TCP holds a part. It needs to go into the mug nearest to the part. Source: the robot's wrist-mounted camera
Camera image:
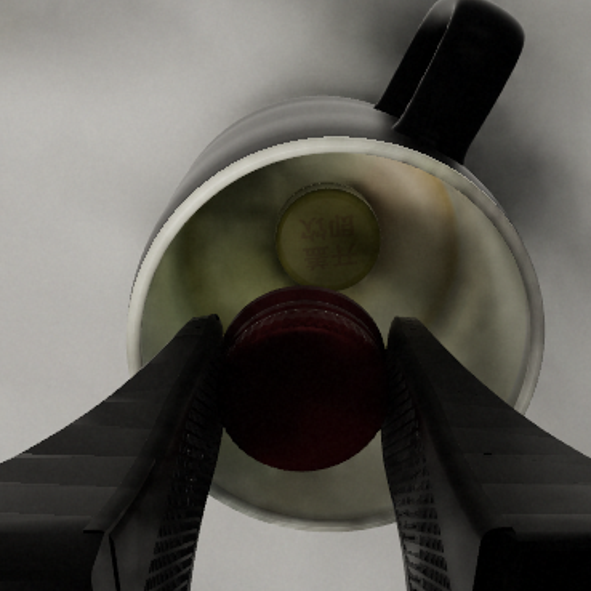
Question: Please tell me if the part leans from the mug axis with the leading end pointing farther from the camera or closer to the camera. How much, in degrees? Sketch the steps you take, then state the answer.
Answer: If it were straight, the part would be seen about 23° from end-on
It's seen about 28° from end-on
Its rear end leans 28 - 23 = 5° farther from the camera, so its leading end points closer to the camera
So: closer, 5°
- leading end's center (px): [303, 362]
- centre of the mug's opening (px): [339, 350]
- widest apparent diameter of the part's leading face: 166 px
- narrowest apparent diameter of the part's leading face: 148 px
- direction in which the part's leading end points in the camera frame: [-0.06, -0.32, 0.95]
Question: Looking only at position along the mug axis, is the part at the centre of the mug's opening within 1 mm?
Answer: no
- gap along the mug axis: 5.1 mm
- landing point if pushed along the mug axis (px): [302, 351]
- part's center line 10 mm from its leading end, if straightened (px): [303, 386]
